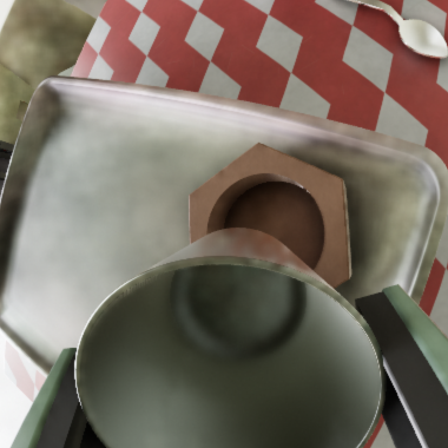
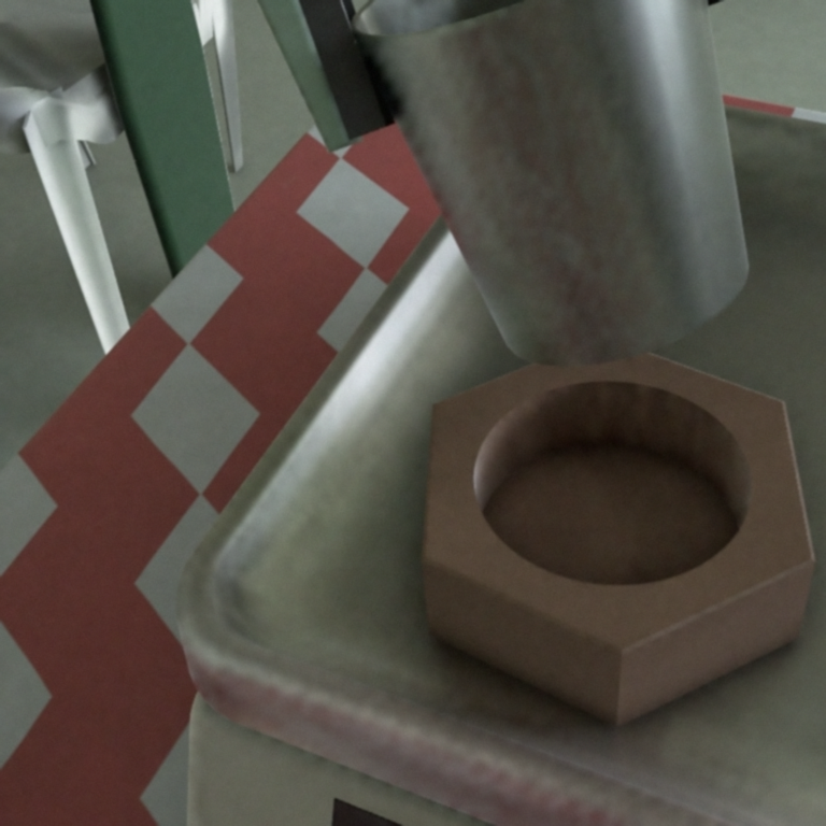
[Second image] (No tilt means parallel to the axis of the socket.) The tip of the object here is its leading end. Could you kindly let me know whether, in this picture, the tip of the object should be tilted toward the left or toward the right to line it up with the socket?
The tip should be tilted toward the left.

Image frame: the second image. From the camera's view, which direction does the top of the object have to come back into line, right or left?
Right

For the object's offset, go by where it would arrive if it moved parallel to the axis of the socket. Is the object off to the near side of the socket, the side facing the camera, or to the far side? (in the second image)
far

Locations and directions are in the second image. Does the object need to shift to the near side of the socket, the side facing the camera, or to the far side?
near

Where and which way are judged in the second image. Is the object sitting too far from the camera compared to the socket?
Yes

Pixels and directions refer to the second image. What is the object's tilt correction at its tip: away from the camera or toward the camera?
The tip needs 13° away from the camera.

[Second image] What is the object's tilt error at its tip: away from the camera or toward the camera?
The tip is off by 13° toward the camera.
